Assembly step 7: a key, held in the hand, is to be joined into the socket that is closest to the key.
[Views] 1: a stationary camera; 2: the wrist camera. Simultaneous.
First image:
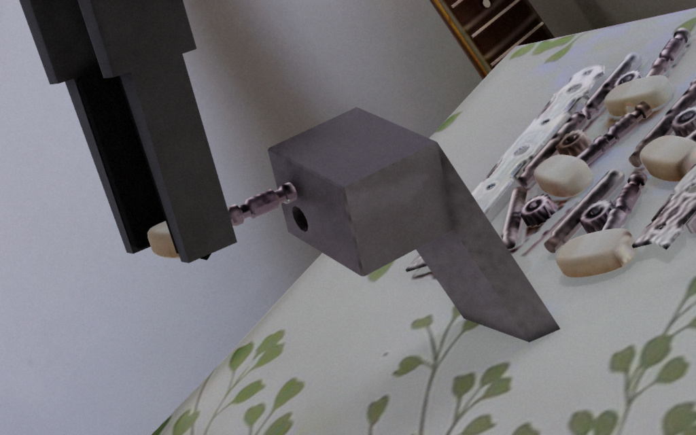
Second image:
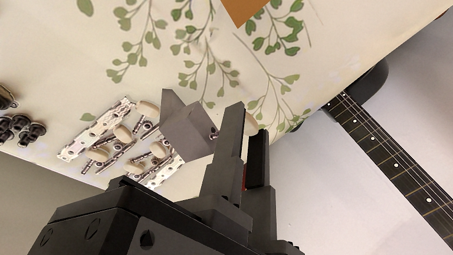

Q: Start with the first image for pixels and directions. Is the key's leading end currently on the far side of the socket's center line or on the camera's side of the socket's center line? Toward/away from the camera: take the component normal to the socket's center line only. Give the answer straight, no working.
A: camera's side
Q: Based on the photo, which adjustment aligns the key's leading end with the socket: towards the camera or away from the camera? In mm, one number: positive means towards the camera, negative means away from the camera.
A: -5
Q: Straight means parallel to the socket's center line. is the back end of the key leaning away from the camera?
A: no
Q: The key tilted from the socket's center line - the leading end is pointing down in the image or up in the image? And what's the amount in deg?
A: 2 deg down
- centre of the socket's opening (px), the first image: [300, 219]
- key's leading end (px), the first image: [291, 191]
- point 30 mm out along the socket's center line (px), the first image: [201, 268]
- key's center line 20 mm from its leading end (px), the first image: [225, 219]
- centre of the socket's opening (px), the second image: [213, 131]
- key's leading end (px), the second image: [211, 136]
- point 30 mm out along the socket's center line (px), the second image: [245, 118]
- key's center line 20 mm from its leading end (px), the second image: [231, 129]
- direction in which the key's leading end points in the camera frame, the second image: [-0.80, 0.31, 0.51]
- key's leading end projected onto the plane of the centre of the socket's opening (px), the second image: [210, 137]
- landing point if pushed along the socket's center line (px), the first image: [293, 190]
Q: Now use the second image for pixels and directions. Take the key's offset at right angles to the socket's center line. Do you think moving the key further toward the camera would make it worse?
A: Yes
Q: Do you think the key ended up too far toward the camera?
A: Yes
